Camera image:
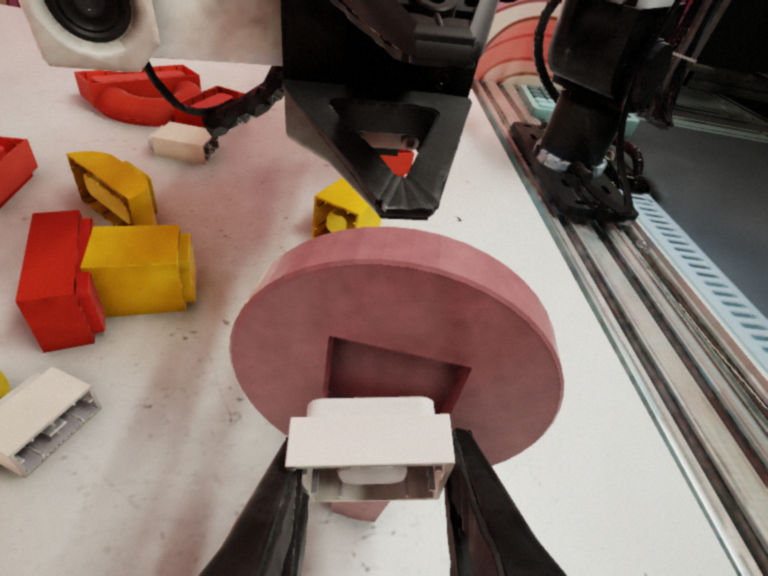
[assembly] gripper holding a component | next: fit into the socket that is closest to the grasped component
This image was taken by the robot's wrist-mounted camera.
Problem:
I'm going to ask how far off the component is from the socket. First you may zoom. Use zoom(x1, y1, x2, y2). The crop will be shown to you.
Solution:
zoom(270, 260, 540, 530)
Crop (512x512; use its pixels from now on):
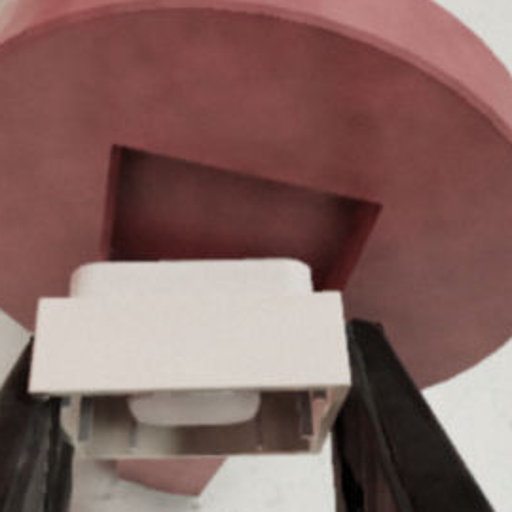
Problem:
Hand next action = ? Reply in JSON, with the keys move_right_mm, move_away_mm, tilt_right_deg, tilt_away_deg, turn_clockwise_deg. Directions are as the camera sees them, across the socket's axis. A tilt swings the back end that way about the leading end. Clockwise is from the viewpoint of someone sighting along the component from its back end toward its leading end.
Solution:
{"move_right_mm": 2.7, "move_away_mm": -0.3, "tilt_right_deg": -11, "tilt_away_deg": -12, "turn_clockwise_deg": 9}
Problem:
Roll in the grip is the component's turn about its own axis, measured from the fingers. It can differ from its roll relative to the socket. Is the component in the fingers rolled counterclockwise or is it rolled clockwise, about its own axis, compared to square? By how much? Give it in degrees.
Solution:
counterclockwise, 1.7°
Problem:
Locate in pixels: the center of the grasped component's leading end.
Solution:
x=193, y=303
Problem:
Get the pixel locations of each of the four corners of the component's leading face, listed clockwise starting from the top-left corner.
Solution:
x=67, y=262, x=312, y=256, x=295, y=337, x=97, y=341
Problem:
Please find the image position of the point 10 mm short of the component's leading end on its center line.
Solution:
x=194, y=388
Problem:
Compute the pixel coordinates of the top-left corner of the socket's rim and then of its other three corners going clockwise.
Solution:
x=111, y=143, x=384, y=204, x=317, y=346, x=94, y=296
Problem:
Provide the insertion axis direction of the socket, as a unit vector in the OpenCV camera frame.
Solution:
[0.15, -0.63, 0.76]
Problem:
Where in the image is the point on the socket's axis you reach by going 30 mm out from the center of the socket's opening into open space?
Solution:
x=182, y=496
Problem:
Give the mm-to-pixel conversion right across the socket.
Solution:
7.7
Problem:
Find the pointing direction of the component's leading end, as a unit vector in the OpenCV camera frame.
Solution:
[-0.02, -0.79, 0.61]
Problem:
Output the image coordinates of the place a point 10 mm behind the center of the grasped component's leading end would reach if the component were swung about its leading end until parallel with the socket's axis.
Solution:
x=178, y=379
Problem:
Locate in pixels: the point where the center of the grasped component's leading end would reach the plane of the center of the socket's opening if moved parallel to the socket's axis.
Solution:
x=203, y=252
